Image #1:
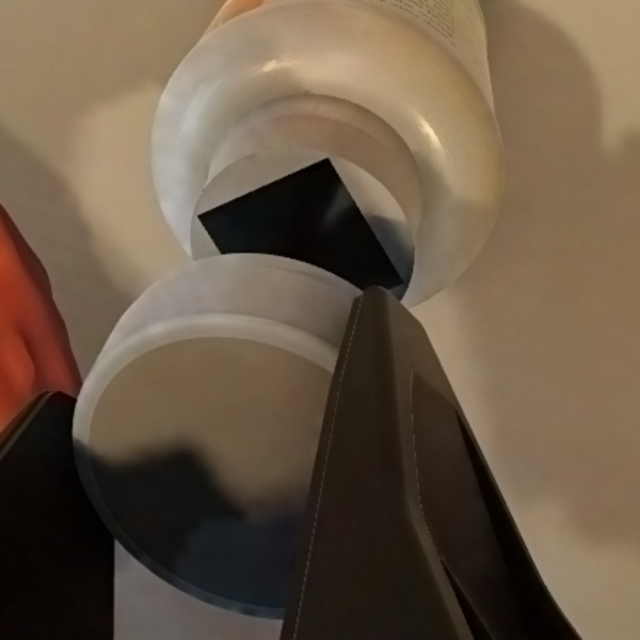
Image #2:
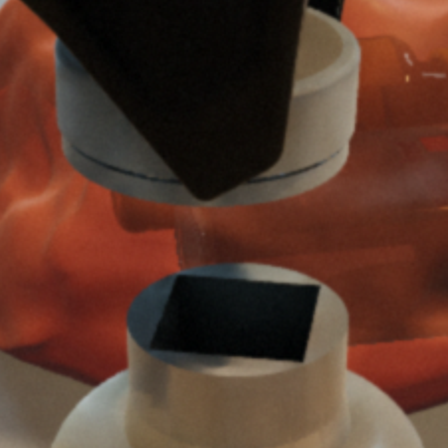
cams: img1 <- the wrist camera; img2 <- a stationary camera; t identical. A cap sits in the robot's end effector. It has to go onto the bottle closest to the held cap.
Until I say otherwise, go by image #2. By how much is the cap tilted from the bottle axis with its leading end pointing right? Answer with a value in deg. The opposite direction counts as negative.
-2
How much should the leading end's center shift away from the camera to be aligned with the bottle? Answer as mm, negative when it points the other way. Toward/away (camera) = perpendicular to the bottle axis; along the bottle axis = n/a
-4.5
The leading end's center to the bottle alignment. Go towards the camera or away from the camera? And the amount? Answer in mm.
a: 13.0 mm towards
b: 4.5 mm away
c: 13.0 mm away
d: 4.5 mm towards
d
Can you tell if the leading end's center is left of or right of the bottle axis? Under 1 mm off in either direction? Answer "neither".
left
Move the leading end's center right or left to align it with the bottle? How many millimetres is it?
right, 4.2 mm
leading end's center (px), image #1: [266, 395]
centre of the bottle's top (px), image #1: [298, 249]
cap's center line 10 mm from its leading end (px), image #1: [250, 450]
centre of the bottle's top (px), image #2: [237, 316]
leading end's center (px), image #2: [205, 142]
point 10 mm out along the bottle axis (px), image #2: [237, 252]
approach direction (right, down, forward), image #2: [0.01, 0.85, 0.53]
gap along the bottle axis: 24.1 mm
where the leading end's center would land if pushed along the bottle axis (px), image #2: [207, 300]
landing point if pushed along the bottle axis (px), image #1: [292, 286]
